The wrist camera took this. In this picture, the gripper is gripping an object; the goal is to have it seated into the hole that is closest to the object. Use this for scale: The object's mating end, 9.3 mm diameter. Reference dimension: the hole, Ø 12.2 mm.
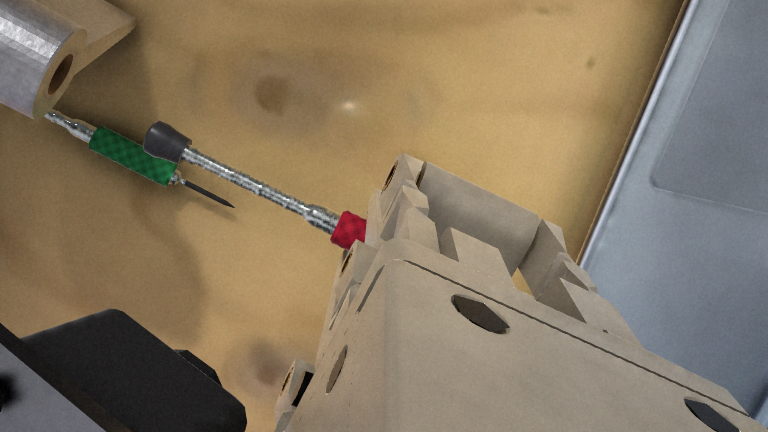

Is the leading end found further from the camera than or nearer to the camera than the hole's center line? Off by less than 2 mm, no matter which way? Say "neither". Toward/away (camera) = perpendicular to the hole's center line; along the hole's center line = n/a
nearer
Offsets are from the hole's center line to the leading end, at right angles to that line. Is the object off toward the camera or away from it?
toward
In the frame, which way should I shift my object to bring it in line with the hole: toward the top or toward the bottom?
top
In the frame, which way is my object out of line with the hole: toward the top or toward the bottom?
bottom
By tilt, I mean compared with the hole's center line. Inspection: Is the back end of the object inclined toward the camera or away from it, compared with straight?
The back end is inclined 11° toward the camera.
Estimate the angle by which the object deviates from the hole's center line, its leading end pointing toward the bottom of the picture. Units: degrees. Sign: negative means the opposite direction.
2
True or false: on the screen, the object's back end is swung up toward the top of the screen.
True
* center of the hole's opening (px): (60, 74)
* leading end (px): (150, 135)
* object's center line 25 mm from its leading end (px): (237, 177)
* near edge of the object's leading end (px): (145, 132)
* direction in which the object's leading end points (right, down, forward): [-0.90, -0.44, -0.06]
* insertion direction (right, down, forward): [-0.85, -0.46, -0.25]
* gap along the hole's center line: 27 mm
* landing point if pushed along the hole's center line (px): (48, 81)
